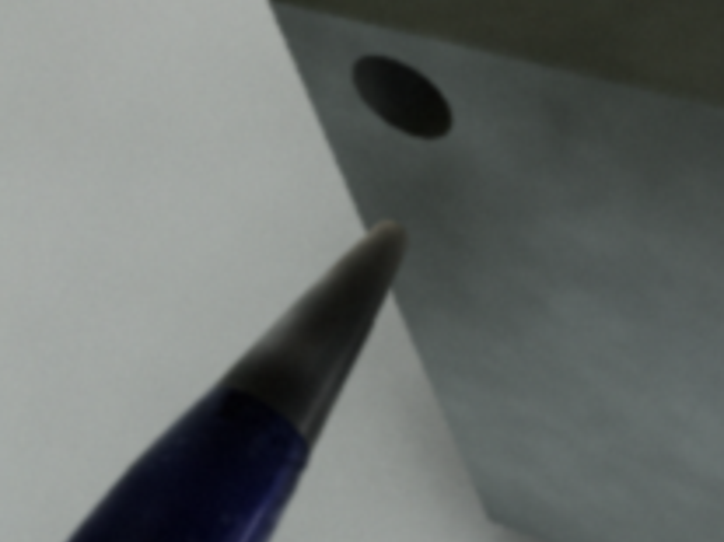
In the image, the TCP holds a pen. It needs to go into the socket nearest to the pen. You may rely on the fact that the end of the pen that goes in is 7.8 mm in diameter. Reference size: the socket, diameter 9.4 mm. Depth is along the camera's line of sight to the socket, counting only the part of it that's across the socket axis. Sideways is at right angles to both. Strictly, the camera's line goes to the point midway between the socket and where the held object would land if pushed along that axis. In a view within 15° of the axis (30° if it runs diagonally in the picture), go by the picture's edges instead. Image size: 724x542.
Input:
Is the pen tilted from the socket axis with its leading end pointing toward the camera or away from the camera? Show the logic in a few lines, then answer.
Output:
Leading end at (395, 230)
20 mm back along its center line: (247, 439)
If it were straight, that would be at (244, 445)
The difference has a component of 5.5 px toward the camera
At about 4.83 px/mm, that's 5.5 / 4.83 = 1.1 mm
Its back end leans asin(1.1 / 20) = 3° that way, so its leading end points away from the camera
Answer: away

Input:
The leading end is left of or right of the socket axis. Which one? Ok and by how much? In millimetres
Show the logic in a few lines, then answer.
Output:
Leading end at (395, 230), socket at (401, 97)
Gap along the axis ≈ 10.4 mm
Pushed straight in, it lands at (463, 134)
Its miss has a component of 71.4 px right
Scale that way ≈ 12.39 px/mm
Offset = 71.4 / 12.39 = 5.8 mm
Answer: right, 5.8 mm

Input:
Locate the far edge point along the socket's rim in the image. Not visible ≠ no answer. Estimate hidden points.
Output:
(385, 121)

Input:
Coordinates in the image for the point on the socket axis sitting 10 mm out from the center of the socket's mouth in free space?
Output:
(334, 187)

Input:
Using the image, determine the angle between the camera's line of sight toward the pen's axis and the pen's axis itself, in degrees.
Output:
60°

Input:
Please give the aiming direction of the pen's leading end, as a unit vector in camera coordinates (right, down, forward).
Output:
[0.41, -0.63, 0.66]
